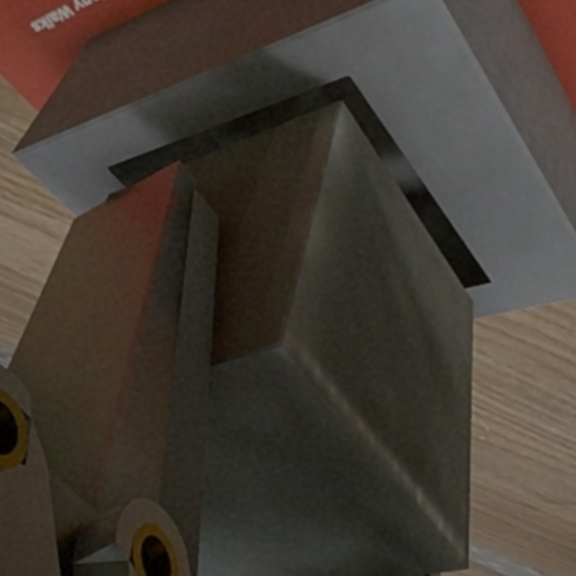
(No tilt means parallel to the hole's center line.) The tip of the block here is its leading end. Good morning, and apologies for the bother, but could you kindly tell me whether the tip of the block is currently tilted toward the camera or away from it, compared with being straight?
Away

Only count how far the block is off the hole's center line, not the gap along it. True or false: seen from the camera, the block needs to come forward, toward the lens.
False

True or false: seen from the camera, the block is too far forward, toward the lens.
True
